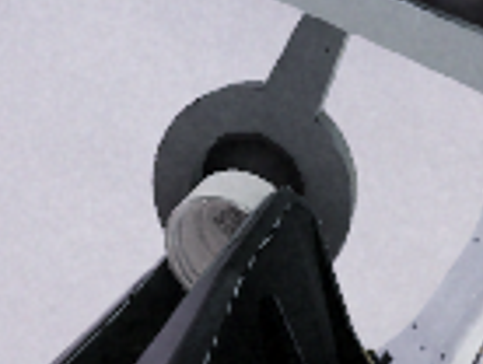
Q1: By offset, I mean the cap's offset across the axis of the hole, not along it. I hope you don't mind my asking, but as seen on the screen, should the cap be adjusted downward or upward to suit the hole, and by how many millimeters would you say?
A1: Upward, 4.6 mm
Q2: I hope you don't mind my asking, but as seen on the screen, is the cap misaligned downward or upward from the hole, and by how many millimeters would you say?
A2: Downward, 4.6 mm
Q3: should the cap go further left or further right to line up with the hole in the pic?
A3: further left
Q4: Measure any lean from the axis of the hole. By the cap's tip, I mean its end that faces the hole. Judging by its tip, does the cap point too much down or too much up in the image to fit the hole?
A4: up
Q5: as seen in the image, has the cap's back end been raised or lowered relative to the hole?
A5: it's been lowered.
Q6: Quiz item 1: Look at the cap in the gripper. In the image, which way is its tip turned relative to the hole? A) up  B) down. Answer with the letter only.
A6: A
